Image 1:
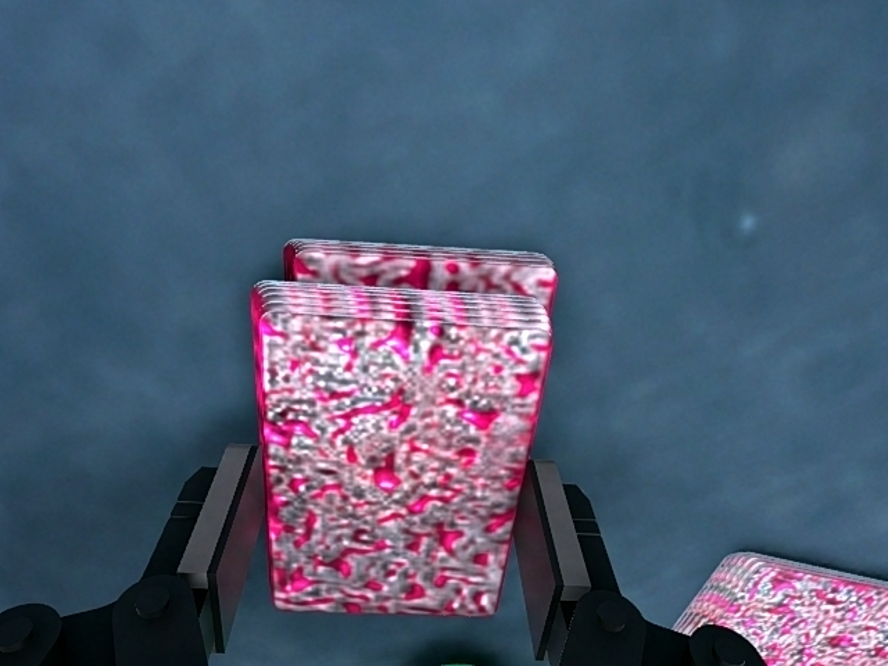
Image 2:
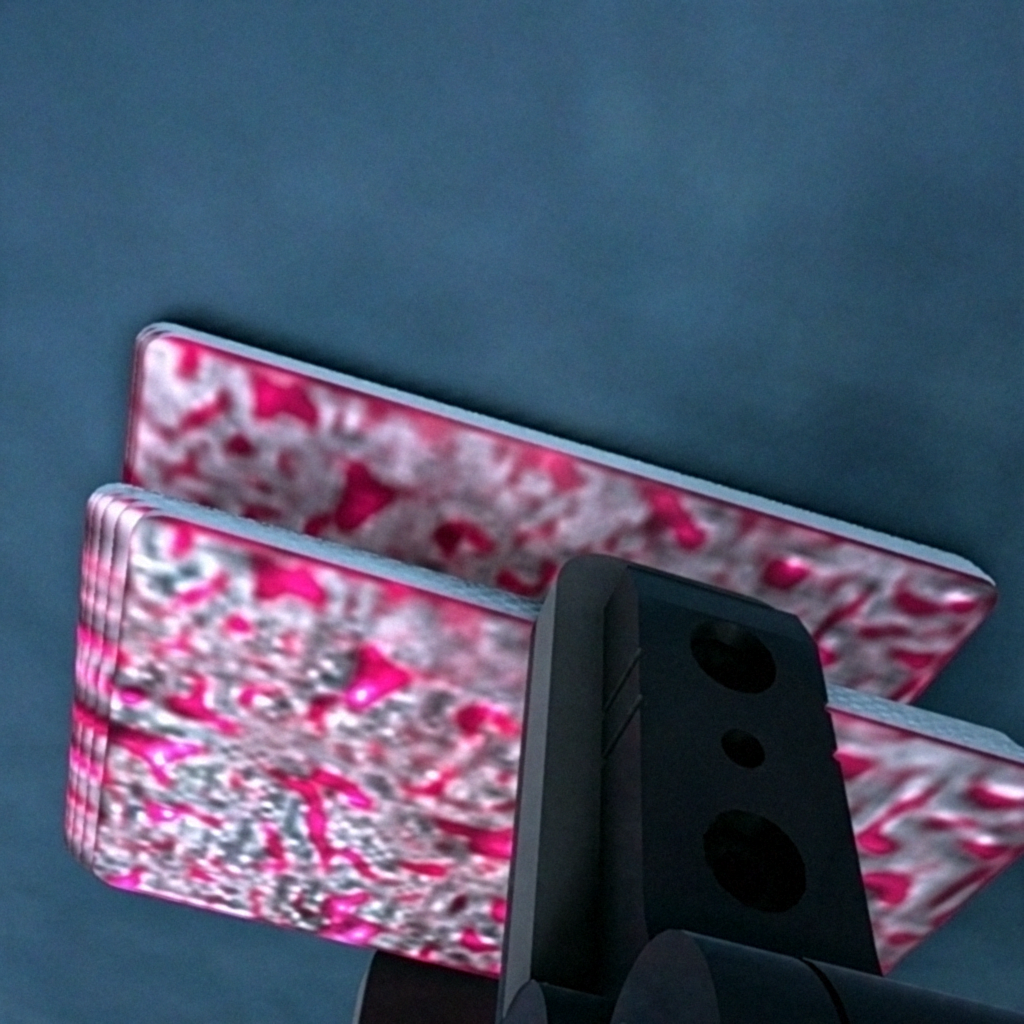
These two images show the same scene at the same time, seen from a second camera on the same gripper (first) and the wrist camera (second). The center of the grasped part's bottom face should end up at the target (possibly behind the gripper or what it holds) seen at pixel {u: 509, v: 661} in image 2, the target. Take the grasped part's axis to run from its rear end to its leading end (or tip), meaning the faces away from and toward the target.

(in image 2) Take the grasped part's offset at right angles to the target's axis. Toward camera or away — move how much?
5 mm toward the camera.
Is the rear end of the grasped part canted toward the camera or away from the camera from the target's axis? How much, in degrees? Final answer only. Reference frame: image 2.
0°
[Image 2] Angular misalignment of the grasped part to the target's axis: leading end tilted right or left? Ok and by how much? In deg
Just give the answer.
0°
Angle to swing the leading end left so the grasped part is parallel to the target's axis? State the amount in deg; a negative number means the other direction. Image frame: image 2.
0
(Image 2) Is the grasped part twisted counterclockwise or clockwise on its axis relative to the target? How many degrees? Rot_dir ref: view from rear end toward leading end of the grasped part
0°
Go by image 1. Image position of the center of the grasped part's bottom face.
(391, 459)
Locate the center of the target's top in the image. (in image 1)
(414, 418)
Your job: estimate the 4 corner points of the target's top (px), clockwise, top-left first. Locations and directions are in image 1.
(290, 246), (560, 264), (505, 546), (298, 540)
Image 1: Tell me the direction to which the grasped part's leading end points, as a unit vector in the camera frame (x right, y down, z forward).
[-0.04, -0.48, 0.87]
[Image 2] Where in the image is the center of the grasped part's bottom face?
(495, 797)
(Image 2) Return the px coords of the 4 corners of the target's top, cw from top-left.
(137, 323), (1015, 587), (758, 887), (99, 720)
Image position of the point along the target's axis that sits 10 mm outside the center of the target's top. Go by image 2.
(502, 731)
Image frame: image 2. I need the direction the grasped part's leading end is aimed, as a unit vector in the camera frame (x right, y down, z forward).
[0.09, -0.63, 0.77]
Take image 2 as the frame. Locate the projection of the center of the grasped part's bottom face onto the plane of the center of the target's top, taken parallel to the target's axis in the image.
(506, 693)
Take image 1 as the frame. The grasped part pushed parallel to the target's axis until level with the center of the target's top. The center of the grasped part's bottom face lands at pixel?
(392, 422)
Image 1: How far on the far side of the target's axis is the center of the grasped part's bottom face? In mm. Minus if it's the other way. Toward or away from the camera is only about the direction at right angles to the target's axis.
1
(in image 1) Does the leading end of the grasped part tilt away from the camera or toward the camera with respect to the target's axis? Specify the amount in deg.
0°
